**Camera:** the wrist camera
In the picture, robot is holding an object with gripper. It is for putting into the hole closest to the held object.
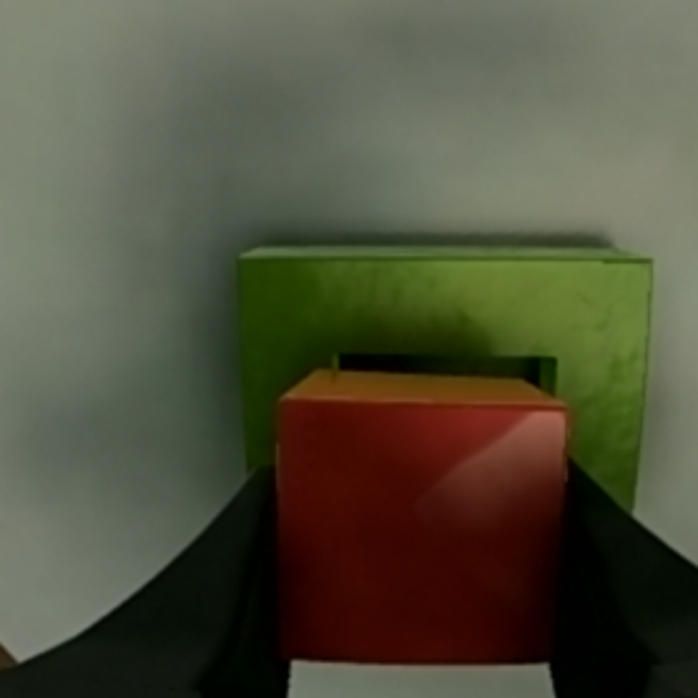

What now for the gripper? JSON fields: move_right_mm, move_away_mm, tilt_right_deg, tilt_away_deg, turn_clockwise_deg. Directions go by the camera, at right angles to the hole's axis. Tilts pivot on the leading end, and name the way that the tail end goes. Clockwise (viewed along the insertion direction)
{"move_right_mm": 5.8, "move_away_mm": 0.9, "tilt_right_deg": 0, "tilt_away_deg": 9, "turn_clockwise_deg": -2}
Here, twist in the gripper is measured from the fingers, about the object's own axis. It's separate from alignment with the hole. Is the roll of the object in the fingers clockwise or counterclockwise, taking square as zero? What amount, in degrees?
Clockwise, 3°
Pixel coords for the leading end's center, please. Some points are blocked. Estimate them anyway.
(416, 476)
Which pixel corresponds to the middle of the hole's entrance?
(443, 460)
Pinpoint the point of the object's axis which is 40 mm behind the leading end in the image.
(421, 541)
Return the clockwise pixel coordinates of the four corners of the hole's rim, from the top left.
(331, 353), (557, 352), (545, 553), (337, 557)
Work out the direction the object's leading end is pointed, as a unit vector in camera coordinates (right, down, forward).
[-0.01, 0.01, 1.00]
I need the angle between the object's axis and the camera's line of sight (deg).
13°
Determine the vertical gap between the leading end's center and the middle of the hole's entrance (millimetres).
8.8 mm
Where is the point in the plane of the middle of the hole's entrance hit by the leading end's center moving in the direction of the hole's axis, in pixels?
(415, 460)
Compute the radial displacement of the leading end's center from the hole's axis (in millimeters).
5.8 mm
